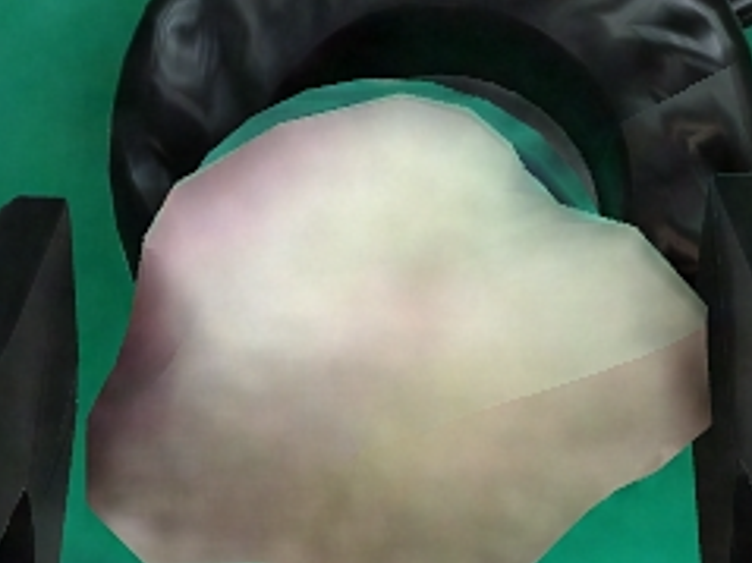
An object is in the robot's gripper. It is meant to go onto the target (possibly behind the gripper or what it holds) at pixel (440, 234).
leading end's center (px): (385, 299)
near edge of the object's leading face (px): (384, 77)
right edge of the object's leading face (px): (618, 301)
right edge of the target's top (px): (608, 235)
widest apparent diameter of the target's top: 334 px
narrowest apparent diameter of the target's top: 318 px
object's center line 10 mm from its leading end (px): (381, 390)
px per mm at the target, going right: 17.9
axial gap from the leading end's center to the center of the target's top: 4.4 mm
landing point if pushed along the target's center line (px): (386, 267)
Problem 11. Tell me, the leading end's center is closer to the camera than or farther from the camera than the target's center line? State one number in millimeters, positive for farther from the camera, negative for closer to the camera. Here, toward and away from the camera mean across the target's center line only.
+2.0
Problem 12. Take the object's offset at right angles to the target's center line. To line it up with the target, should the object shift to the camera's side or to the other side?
the camera's side
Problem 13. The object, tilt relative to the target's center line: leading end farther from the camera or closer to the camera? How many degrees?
3.2° closer
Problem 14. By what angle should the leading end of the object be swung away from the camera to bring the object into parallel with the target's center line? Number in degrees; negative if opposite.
+3.2
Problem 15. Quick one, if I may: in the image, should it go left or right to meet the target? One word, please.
right
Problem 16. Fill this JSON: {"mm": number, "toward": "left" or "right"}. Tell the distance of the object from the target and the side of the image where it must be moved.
{"mm": 3.0, "toward": "right"}
